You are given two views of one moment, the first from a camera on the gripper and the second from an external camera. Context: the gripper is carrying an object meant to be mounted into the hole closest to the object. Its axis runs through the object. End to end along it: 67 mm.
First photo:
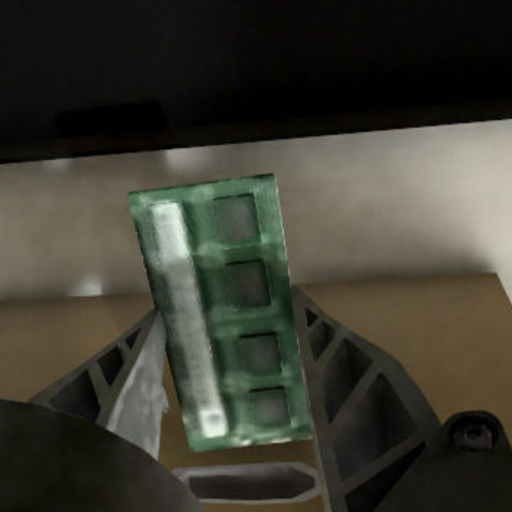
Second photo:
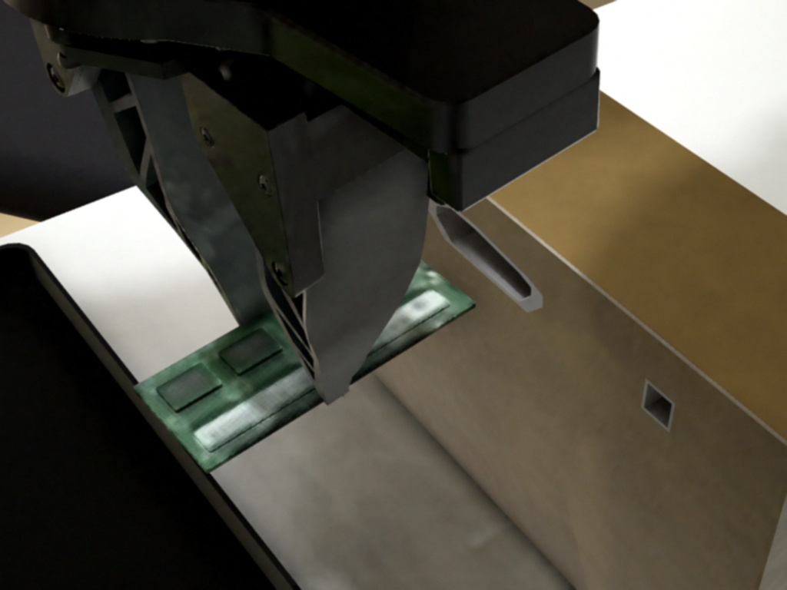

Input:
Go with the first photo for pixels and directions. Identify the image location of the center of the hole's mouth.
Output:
(242, 484)
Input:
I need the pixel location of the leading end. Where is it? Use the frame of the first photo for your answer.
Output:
(251, 444)
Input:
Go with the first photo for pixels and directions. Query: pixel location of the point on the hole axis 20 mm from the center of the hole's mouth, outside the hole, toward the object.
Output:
(235, 423)
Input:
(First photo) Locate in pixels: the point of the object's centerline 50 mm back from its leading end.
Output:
(215, 259)
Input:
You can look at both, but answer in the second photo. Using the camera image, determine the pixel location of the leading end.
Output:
(433, 270)
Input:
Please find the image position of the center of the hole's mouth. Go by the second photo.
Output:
(481, 252)
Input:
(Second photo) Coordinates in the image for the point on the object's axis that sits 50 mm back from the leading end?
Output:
(240, 385)
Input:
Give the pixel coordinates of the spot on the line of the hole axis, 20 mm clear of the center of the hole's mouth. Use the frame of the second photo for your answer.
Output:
(405, 286)
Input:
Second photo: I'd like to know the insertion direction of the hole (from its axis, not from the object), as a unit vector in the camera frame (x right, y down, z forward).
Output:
[0.83, -0.38, 0.40]
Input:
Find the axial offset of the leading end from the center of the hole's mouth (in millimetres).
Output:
10.7 mm
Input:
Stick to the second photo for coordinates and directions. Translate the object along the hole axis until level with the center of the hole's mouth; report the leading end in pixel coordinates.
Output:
(473, 252)
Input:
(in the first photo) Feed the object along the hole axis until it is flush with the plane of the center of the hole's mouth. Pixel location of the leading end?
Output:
(254, 475)
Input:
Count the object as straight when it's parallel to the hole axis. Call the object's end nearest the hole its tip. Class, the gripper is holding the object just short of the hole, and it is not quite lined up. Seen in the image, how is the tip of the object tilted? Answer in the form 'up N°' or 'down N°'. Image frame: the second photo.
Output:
up 6°
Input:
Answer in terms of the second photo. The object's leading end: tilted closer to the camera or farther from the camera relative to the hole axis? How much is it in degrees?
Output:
0°
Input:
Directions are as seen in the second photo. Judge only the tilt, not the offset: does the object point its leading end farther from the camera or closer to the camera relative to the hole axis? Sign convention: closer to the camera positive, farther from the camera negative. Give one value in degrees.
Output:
0
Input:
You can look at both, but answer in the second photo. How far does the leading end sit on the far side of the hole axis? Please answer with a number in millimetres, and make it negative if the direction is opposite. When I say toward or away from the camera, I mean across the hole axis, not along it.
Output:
3.6
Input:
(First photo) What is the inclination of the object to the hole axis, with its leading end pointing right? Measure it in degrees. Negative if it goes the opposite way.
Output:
4
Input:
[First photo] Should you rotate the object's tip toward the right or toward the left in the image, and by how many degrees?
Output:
Toward the left, 4°
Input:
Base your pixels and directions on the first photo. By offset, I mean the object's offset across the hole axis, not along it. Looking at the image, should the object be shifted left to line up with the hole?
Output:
Yes
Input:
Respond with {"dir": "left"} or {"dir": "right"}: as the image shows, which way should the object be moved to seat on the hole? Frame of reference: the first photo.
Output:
{"dir": "left"}
